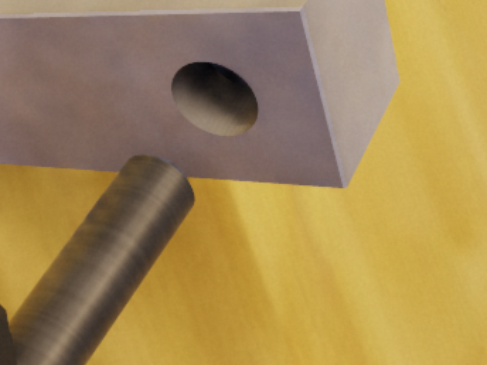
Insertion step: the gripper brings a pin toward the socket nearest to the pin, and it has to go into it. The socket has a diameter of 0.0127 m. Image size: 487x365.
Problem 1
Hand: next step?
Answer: Tilt the pin's back end 2° to the right and 5° nearer to the camera, pivoting on its leading end. Shift the pin 4 mm further from the camera. Then guide it straight in.
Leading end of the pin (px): [164, 176]
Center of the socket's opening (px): [214, 99]
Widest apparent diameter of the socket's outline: 93 px
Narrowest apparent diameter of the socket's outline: 66 px
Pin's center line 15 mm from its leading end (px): [104, 262]
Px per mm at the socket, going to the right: 7.3
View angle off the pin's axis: 55°
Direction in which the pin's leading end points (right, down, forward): [0.53, -0.71, 0.46]
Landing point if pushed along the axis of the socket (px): [223, 83]
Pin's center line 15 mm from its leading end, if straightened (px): [111, 260]
